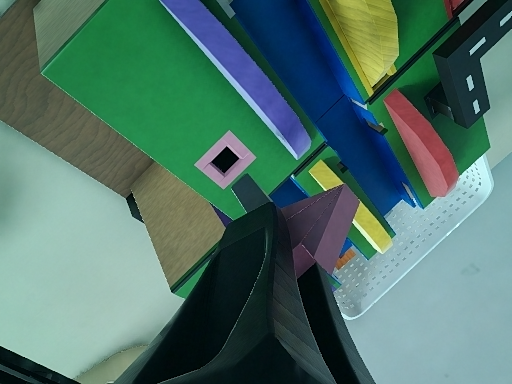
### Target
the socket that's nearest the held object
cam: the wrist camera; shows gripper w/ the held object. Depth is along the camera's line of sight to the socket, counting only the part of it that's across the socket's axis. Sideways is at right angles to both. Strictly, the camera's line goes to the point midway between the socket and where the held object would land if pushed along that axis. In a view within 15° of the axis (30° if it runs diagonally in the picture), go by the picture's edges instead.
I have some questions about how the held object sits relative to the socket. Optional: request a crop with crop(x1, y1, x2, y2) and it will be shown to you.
crop(190, 90, 330, 230)
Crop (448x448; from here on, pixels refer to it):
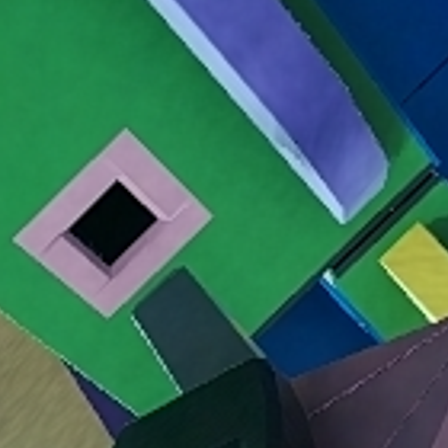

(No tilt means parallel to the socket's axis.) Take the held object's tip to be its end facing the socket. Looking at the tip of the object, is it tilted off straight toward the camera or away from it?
Away

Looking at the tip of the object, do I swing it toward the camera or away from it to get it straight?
Toward

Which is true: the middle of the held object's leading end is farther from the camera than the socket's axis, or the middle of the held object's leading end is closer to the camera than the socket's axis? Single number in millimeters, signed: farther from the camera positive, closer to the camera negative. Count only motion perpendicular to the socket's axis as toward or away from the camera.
-3.0

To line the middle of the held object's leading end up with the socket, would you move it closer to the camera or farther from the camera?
Farther

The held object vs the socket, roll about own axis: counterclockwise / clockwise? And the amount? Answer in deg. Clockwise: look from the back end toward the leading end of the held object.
1° clockwise

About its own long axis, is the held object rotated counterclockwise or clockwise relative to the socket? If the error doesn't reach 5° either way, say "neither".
neither

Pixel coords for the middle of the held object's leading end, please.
(172, 302)

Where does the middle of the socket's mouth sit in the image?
(116, 227)

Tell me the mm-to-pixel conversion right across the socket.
6.4

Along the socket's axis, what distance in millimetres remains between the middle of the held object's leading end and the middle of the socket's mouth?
25.7 mm

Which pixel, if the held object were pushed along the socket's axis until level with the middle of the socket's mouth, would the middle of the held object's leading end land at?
(103, 218)

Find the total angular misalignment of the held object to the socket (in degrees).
14
